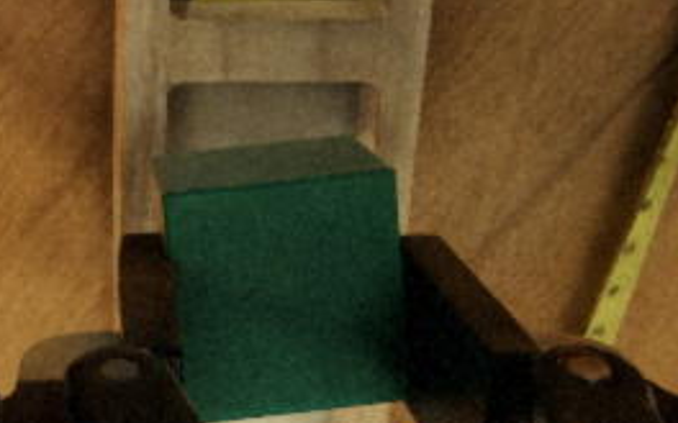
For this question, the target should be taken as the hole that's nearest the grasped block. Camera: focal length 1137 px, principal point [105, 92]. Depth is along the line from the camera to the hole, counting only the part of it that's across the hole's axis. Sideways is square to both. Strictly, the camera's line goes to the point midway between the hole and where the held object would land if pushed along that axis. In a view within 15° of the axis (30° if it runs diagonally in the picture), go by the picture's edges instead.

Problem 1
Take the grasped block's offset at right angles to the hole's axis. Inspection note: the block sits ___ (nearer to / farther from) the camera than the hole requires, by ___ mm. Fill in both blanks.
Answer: Nearer to, 4 mm
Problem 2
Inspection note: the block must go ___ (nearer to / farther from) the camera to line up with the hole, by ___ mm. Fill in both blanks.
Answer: Farther from, 4 mm
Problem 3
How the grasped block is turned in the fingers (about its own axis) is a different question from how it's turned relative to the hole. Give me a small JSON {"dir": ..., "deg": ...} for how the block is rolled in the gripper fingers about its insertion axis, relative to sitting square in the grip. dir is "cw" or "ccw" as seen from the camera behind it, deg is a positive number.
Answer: {"dir": "ccw", "deg": 7}
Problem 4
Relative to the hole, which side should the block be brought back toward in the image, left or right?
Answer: Right
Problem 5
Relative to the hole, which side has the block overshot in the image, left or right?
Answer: Left
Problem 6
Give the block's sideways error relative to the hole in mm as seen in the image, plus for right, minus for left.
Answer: -5 mm
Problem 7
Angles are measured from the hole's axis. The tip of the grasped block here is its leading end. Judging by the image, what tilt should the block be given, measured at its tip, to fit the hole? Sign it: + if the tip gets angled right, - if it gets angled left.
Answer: 4°
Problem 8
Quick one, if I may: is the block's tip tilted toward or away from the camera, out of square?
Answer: Away
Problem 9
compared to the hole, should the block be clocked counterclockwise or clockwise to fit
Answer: clockwise
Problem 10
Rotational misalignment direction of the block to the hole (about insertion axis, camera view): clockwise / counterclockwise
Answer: counterclockwise
